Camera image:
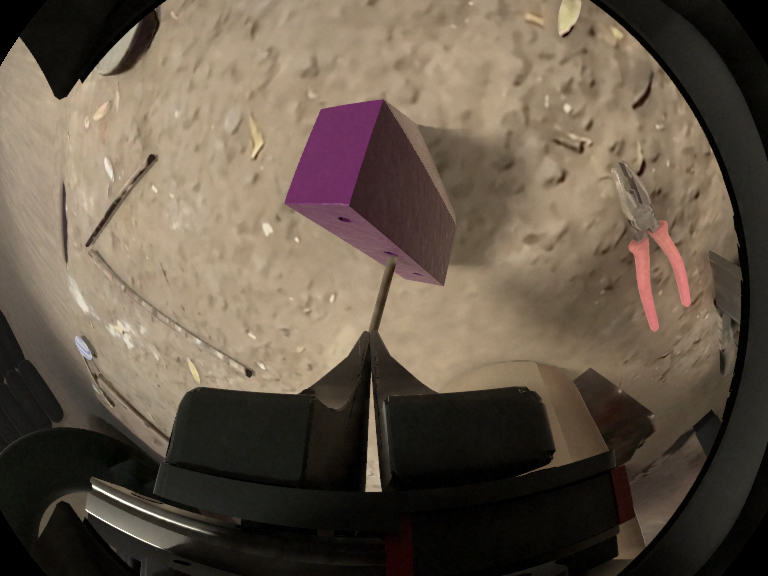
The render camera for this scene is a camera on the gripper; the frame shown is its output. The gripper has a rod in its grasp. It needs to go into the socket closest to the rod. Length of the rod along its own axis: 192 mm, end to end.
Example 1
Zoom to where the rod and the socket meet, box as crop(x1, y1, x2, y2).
crop(340, 220, 440, 320)
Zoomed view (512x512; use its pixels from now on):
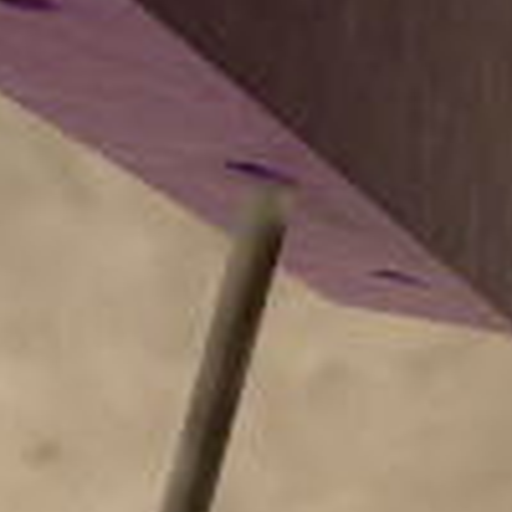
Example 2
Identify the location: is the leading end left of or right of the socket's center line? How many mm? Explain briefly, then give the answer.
Leading end at (272, 190), socket at (255, 171)
Gap along the axis ≈ 1.0 mm
Pushed straight in, it lands at (275, 181)
Its miss has a component of 21.1 px right
Scale that way ≈ 10.35 px/mm
Offset = 21.1 / 10.35 = 2.0 mm
Final answer: right, 2.0 mm
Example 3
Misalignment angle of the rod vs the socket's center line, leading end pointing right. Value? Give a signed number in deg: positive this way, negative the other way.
1
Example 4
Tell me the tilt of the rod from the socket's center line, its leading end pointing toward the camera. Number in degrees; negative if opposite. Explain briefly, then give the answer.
If it were straight, the rod would be seen about 78° from end-on
It's seen about 87° from end-on
Its rear end leans 87 - 78 = 9° away from the camera, so its leading end points toward the camera
Final answer: 9
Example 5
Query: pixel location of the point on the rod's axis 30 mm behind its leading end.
(191, 486)
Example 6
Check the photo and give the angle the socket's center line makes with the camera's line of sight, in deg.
78°
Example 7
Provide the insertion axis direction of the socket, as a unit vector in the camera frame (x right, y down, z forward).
[0.24, -0.97, 0.10]
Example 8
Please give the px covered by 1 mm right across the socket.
10.4
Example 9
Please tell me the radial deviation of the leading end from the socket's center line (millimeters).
3.1 mm
